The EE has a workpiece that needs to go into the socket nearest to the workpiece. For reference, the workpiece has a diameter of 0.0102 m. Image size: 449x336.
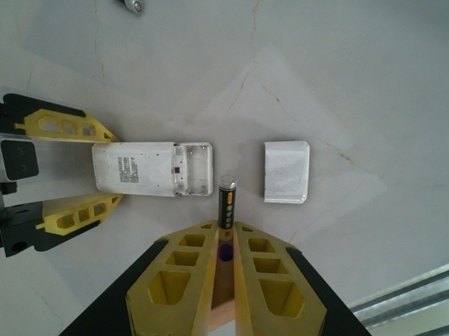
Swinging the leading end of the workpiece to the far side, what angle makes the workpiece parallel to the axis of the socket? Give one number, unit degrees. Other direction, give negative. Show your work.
Leading end at [225, 235]
30 mm back along its center line: [226, 199]
If it were straight, that would be at [221, 202]
The difference has a component of 2.1 px to the far side
At about 1.16 px/mm, that's 2.1 / 1.16 = 1.8 mm
Its tail end leans asin(1.8 / 30) = 3° that way, so its leading end points to the near side
=> 3
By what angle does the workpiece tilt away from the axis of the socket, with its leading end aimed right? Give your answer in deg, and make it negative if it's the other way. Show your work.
Leading end at [225, 235]
30 mm back along its center line: [226, 199]
If it were straight, that would be at [221, 202]
The difference has a component of 6.0 px right
At about 1.7 px/mm, that's 6.0 / 1.7 = 3.5 mm
Its tail end leans asin(3.5 / 30) = 7° that way, so its leading end points left
=> -7
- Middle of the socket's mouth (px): [226, 252]
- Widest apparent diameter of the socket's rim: 17 px
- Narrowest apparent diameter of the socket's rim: 16 px
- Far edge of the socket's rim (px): [225, 244]
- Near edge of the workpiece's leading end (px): [226, 242]
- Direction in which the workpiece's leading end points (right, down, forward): [-0.03, 0.92, 0.40]
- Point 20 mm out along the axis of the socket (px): [224, 234]
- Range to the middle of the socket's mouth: 11.5 cm
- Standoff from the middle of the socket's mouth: 16.3 mm
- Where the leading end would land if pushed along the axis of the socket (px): [227, 249]
